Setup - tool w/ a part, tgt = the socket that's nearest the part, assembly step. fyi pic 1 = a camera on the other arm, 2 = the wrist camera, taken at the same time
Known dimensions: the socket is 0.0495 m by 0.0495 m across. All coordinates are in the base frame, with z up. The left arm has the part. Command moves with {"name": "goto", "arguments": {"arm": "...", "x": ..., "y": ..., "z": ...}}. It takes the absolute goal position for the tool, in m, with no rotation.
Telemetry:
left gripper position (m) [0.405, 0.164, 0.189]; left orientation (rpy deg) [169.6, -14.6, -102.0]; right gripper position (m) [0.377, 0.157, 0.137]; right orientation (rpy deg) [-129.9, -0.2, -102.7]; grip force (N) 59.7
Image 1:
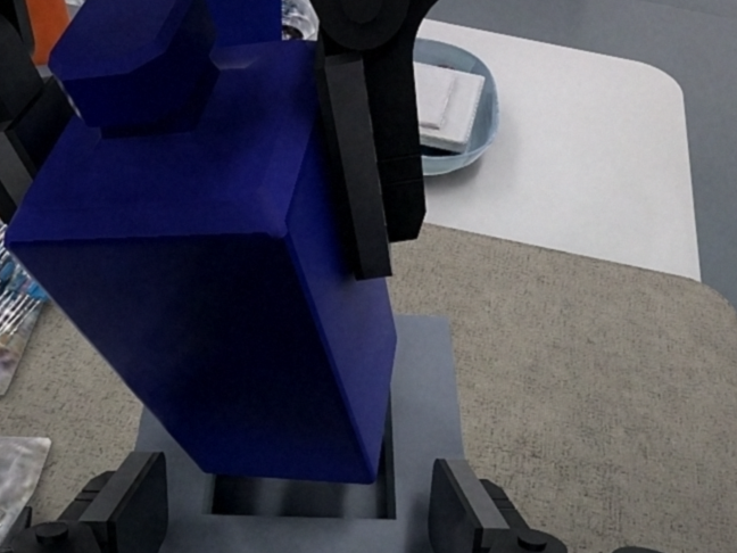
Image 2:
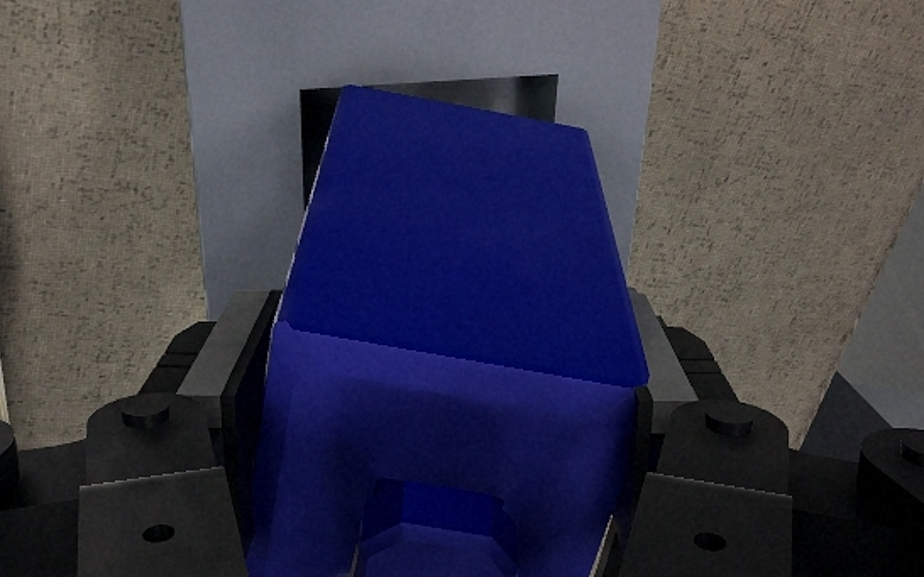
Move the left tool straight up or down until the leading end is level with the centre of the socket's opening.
{"name": "goto", "arguments": {"arm": "left", "x": 0.405, "y": 0.164, "z": 0.178}}
